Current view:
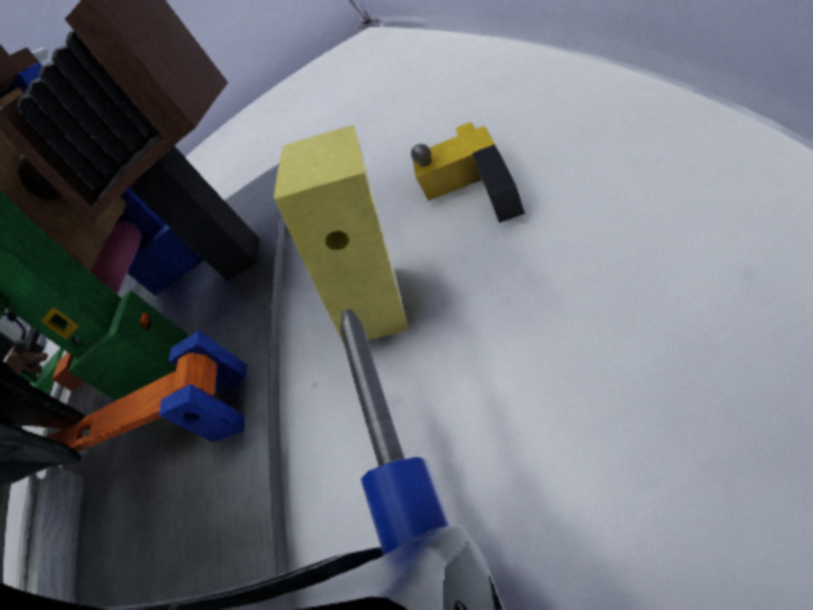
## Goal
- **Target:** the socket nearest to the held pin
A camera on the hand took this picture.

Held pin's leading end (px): [347, 311]
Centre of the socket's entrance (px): [337, 240]
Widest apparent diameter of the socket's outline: 24 px
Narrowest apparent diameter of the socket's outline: 19 px
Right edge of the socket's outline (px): [349, 239]
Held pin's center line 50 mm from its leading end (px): [403, 497]
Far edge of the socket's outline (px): [337, 250]
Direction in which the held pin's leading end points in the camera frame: [-0.30, -0.78, 0.55]
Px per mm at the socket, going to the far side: 2.7
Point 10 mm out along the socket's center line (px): [339, 262]
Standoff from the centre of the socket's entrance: 0.0233 m
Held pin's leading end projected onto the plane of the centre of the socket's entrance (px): [341, 255]
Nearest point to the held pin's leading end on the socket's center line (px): [342, 296]
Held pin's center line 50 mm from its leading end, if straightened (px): [373, 498]
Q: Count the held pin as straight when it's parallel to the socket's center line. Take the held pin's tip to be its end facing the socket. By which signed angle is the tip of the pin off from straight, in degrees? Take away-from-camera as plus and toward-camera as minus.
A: -7°
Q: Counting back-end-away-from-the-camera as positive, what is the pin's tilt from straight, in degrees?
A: 7 degrees
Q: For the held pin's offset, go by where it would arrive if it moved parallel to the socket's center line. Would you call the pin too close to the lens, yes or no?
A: No
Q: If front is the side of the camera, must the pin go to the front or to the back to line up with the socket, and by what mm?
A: To the front, 6.0 mm.
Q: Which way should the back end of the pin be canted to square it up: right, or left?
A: It should be canted left.
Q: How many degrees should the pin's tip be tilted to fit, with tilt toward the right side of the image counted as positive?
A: 7°
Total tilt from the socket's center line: 10°
